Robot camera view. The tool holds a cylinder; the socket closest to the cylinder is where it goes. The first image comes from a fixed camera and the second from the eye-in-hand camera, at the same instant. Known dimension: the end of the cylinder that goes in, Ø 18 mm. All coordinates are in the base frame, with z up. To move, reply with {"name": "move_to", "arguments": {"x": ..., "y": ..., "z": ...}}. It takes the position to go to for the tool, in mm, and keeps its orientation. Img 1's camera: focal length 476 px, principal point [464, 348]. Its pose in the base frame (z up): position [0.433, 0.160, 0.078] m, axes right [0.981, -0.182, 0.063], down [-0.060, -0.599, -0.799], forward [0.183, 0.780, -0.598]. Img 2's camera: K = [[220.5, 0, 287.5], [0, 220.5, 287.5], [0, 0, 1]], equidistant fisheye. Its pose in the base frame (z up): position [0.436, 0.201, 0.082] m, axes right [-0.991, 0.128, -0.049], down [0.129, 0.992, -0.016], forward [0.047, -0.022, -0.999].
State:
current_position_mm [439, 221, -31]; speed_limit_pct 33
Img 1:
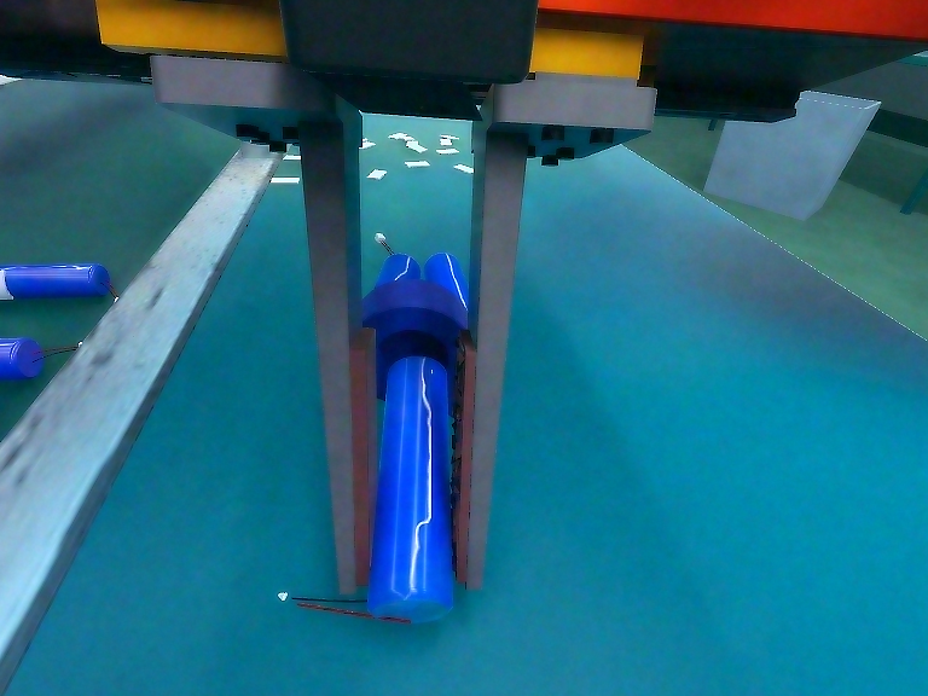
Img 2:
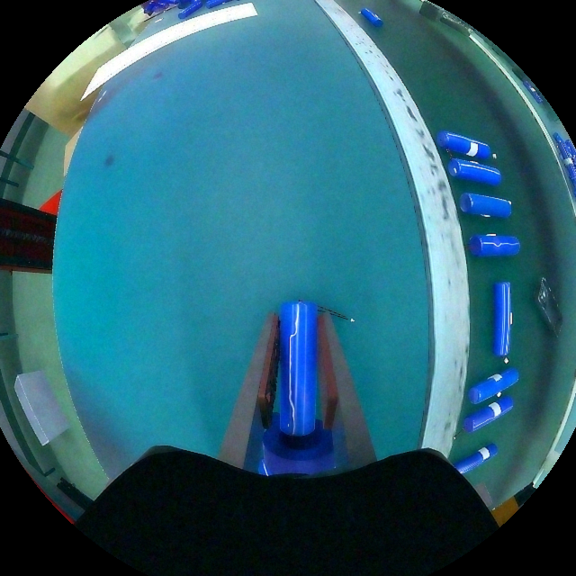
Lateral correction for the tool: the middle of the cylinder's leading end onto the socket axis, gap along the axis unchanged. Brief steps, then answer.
Now at [439, 221, -31]
Move by [-2, 0, 3]
x: 439 - 2 = 437
y: 221 + 0 = 221
z: -31 + 3 = -28
Final answer: {"name": "move_to", "arguments": {"x": 437, "y": 221, "z": -28}}
